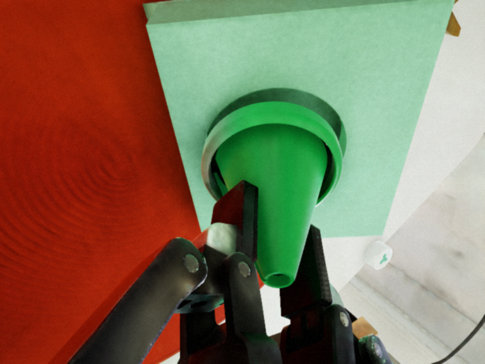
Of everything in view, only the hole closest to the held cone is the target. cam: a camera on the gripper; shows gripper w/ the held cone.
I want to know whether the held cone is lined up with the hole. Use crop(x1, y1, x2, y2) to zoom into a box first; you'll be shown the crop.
crop(130, 30, 410, 310)
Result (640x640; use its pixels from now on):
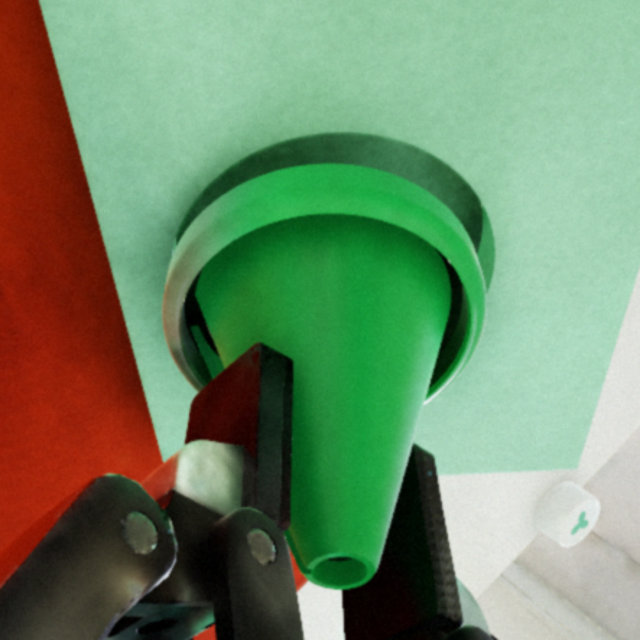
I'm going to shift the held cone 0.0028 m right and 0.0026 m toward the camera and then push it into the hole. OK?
Yes. It's already straight, so go ahead.
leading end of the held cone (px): (321, 300)
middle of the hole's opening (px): (331, 278)
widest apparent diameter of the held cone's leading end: 314 px
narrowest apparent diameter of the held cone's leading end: 242 px
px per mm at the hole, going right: 4.4
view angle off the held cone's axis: 39.4°
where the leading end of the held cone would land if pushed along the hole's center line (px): (320, 288)
